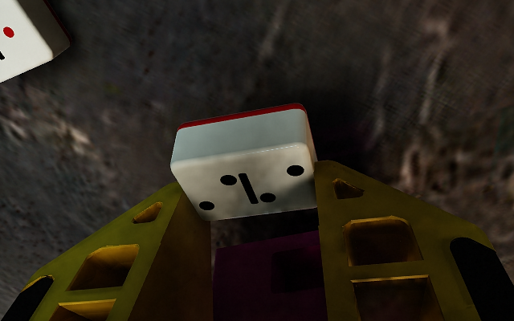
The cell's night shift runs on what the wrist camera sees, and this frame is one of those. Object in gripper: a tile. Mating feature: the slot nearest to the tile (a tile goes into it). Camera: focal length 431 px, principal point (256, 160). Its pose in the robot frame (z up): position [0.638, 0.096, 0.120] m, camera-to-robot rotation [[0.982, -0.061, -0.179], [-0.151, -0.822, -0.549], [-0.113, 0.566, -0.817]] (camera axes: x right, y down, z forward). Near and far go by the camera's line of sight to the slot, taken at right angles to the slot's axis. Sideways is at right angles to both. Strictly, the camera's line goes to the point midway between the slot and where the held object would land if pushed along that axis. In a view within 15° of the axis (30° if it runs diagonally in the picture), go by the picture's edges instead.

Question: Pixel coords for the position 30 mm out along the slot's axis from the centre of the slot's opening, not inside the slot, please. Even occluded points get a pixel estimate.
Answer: (286, 206)

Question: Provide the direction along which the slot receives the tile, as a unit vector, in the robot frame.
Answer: [0.20, -0.96, -0.21]

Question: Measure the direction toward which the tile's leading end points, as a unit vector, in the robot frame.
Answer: [0.08, -0.96, -0.26]

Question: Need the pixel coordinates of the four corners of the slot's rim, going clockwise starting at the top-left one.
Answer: (271, 253), (365, 236), (372, 279), (270, 294)

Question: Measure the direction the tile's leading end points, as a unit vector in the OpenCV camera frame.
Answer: [0.25, 0.64, 0.72]

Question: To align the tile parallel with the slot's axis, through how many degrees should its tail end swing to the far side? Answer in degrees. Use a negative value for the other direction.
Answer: 5

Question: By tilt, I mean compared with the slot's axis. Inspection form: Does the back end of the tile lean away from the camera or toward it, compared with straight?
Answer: The back end leans 5° toward the camera.

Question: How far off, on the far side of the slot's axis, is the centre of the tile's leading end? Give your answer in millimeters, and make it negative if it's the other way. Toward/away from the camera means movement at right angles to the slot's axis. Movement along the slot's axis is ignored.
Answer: 1.8

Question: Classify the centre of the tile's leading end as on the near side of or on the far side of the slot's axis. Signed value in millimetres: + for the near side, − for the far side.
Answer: -1.8

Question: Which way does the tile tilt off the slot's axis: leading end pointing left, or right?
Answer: Left

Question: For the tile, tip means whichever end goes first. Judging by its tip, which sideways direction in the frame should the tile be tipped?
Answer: Right

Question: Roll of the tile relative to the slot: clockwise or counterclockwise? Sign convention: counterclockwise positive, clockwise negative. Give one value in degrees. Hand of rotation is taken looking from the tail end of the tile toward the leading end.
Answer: 0

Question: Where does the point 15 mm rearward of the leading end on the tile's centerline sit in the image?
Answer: (244, 153)

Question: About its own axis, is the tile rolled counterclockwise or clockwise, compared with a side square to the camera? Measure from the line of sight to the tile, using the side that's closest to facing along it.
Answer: Clockwise

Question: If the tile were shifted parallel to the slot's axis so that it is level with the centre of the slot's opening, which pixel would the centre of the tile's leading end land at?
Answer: (304, 267)

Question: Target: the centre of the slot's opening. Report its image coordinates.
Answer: (318, 265)

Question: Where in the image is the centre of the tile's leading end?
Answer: (261, 194)

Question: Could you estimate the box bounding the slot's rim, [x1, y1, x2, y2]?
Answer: [270, 236, 372, 294]
